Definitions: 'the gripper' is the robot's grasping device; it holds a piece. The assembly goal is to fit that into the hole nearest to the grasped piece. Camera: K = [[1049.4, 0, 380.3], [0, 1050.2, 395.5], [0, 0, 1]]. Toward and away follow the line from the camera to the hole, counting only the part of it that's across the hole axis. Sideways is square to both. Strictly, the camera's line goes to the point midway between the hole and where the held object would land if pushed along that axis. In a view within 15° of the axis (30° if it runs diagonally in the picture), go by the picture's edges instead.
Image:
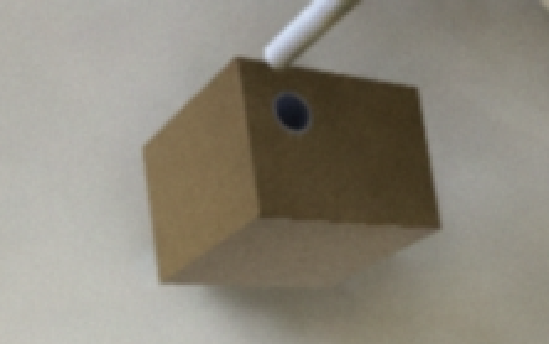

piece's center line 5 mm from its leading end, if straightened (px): (291, 43)
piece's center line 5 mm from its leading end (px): (293, 42)
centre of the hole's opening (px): (292, 112)
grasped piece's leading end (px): (275, 58)
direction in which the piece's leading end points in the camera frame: [-0.62, 0.26, 0.74]

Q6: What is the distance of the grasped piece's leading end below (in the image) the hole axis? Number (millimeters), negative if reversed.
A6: -8.1

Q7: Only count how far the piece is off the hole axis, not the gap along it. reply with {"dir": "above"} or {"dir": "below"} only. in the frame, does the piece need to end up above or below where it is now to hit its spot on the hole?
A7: {"dir": "below"}
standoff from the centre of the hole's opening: 4.9 mm
